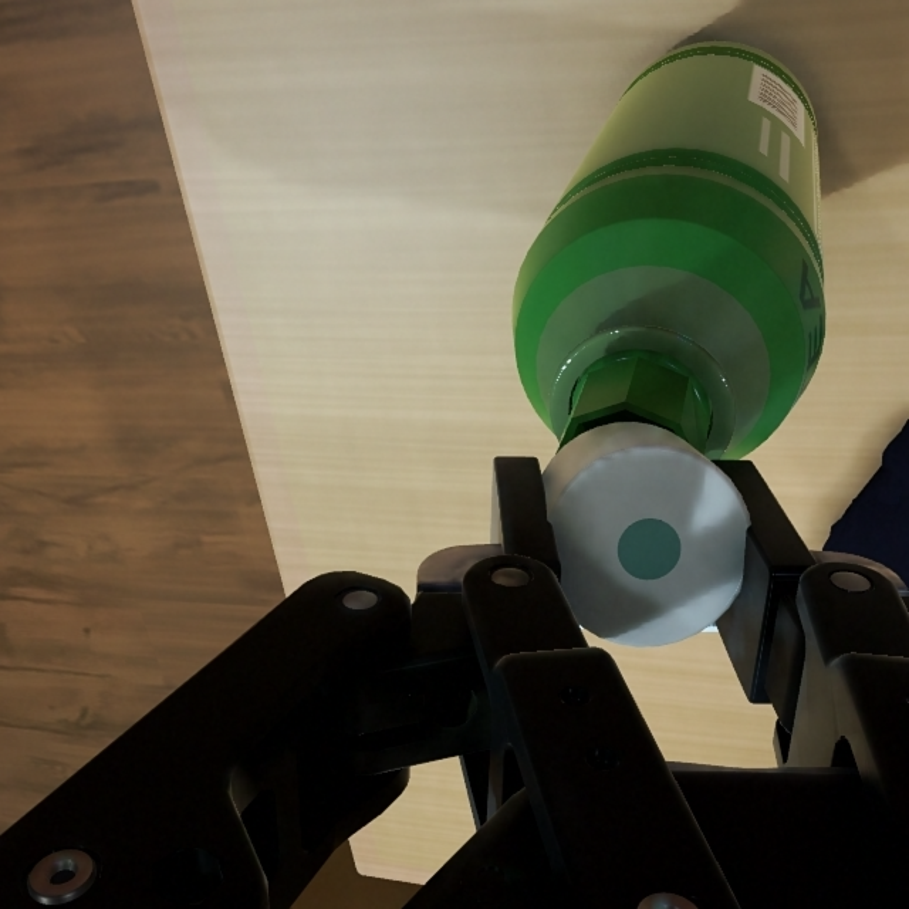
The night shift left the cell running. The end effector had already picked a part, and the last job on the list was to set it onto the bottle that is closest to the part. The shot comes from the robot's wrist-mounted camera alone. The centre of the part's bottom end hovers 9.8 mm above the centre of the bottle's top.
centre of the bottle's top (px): (625, 467)
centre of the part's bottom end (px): (624, 513)
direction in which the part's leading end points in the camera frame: [-0.01, -0.19, 0.98]
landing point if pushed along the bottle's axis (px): (632, 481)
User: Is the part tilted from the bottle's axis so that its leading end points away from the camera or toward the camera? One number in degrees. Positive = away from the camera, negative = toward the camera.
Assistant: 23.0
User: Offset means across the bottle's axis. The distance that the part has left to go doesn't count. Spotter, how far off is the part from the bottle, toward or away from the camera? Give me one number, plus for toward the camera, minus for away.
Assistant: -2.4 mm
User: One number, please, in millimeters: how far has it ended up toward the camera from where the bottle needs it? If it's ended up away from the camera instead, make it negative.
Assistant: -2.4 mm
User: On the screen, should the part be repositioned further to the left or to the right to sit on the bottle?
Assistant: It should be repositioned further to the left.
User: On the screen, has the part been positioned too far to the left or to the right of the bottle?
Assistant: It has been positioned too far to the right.
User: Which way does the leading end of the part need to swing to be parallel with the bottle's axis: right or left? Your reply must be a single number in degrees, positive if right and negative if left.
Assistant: 12.7
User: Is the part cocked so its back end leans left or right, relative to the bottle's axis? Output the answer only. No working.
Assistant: right
